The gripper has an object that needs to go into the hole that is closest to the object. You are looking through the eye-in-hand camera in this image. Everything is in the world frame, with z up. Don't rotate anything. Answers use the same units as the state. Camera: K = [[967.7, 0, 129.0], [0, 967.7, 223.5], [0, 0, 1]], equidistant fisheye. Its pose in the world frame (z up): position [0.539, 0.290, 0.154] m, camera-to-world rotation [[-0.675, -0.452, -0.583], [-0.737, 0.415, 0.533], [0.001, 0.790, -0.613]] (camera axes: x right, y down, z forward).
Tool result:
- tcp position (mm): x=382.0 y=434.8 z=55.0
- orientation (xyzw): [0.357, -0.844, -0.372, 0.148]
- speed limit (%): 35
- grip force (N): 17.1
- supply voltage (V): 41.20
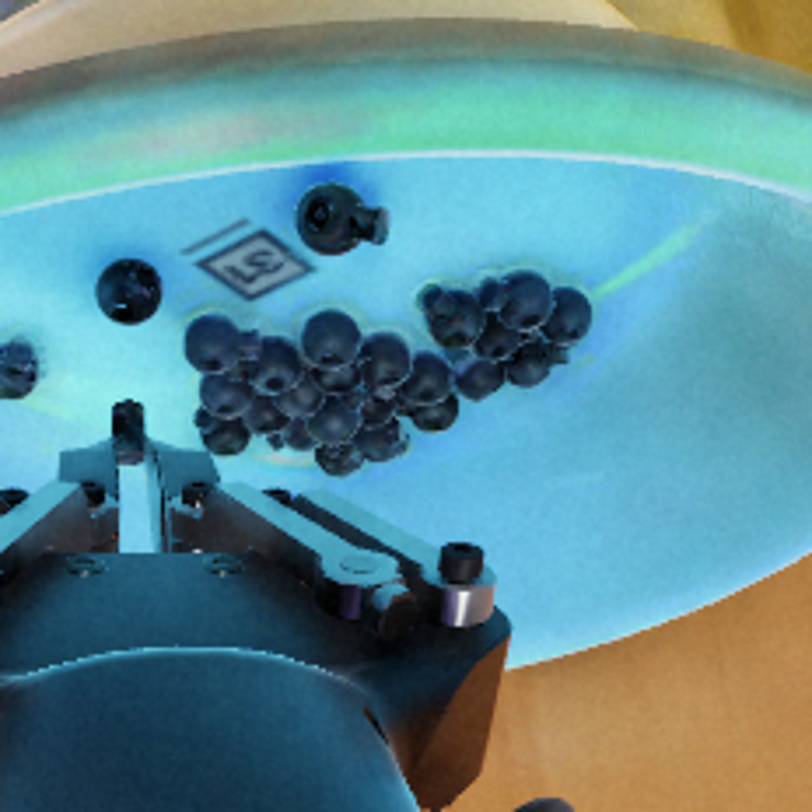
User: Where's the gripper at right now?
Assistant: x=382.0 y=434.8 z=55.0
